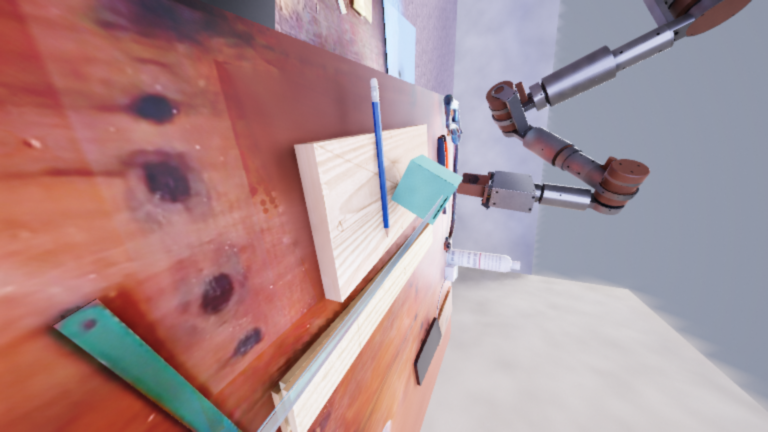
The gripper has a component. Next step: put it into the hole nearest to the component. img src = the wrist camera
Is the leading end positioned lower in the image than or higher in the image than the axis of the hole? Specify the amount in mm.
2.2 mm higher

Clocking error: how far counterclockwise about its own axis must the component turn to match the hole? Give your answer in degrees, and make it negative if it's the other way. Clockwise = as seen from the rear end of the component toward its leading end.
-2

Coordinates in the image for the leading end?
(436, 207)

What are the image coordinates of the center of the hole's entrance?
(440, 208)

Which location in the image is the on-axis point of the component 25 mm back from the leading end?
(430, 214)

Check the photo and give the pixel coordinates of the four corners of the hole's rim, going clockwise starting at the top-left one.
(446, 195), (448, 196), (433, 219), (432, 218)

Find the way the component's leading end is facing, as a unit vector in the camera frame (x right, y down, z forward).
[0.41, -0.34, 0.84]

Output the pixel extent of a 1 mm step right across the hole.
0.9

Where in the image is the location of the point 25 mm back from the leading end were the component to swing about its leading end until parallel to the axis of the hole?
(430, 214)

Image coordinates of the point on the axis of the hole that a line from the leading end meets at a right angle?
(439, 209)

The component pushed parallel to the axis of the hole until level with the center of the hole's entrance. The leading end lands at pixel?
(436, 205)
